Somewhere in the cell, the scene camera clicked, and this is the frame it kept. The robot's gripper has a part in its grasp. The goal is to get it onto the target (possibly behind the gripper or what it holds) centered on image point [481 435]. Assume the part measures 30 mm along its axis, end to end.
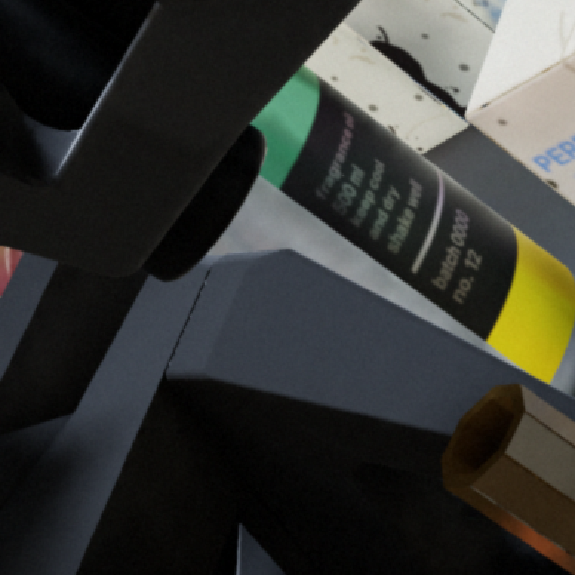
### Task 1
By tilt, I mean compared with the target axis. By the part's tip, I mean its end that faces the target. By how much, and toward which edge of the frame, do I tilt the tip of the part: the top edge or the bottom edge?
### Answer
3° toward the bottom edge
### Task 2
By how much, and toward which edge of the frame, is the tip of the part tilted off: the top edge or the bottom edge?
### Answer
3° toward the top edge
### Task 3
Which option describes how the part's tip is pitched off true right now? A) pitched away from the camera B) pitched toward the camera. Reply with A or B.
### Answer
B
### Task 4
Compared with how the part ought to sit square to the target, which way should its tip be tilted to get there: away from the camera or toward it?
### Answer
Away from the camera
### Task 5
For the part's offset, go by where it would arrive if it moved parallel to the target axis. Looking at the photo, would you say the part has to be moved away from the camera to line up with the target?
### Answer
No
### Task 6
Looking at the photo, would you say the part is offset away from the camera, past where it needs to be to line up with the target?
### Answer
Yes
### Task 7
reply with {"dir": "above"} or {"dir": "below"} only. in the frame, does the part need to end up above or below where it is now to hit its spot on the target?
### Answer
{"dir": "below"}
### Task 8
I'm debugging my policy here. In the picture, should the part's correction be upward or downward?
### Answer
Downward
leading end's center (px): (219, 210)
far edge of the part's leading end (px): (204, 200)
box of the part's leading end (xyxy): [166, 136, 272, 286]
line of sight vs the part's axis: 78°
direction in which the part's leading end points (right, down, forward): [0.75, 0.55, 0.37]
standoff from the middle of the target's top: 33.3 mm
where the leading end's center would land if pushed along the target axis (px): (493, 409)
